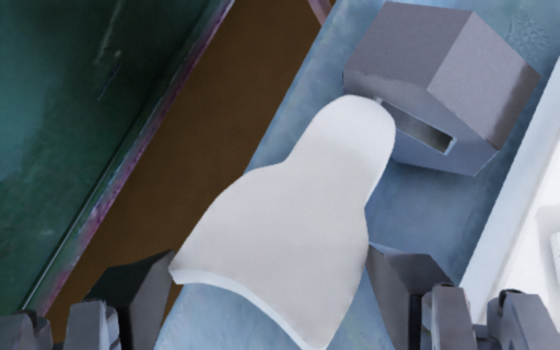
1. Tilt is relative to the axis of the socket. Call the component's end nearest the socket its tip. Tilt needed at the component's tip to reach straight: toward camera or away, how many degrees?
Toward, 11.1°

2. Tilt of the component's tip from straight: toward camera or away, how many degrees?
Away, 11.1°

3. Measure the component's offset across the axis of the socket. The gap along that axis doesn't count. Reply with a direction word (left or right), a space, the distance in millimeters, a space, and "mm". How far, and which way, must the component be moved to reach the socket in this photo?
right 15.1 mm
